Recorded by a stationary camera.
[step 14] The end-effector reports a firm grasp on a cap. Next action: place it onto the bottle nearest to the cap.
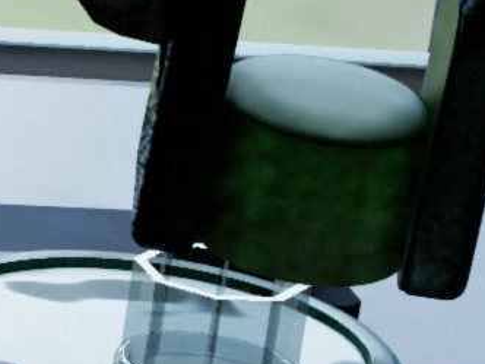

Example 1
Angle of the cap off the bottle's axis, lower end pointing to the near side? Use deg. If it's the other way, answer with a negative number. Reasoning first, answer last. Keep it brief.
Lower end at (298, 237)
10 mm back along its center line: (313, 159)
If it were straight, that would be at (311, 155)
The difference has a component of 3.0 px to the near side
At about 2.48 px/mm, that's 3.0 / 2.48 = 1.2 mm
Its rear end leans asin(1.2 / 10) = 7° that way, so its lower end points to the far side
So: -7
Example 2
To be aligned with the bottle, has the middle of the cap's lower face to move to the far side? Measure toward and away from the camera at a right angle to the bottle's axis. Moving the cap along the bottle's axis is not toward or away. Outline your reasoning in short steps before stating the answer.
Lower end at (298, 237), bottle at (223, 271)
Gap along the axis ≈ 4.5 mm
Pushed straight on, it lands at (292, 273)
Its miss has a component of 8.6 px to the far side
Scale that way ≈ 2.68 px/mm
Offset = 8.6 / 2.68 = 3.2 mm
So: No
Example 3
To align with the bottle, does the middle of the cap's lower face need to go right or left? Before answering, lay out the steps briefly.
Lower end at (298, 237), bottle at (223, 271)
Gap along the axis ≈ 4.5 mm
Pushed straight on, it lands at (292, 273)
Its miss has a component of 69.0 px right
Scale that way ≈ 8.67 px/mm
Offset = 69.0 / 8.67 = 8.0 mm
So: Left
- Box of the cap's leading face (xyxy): [188, 188, 408, 288]
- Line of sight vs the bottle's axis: 72°
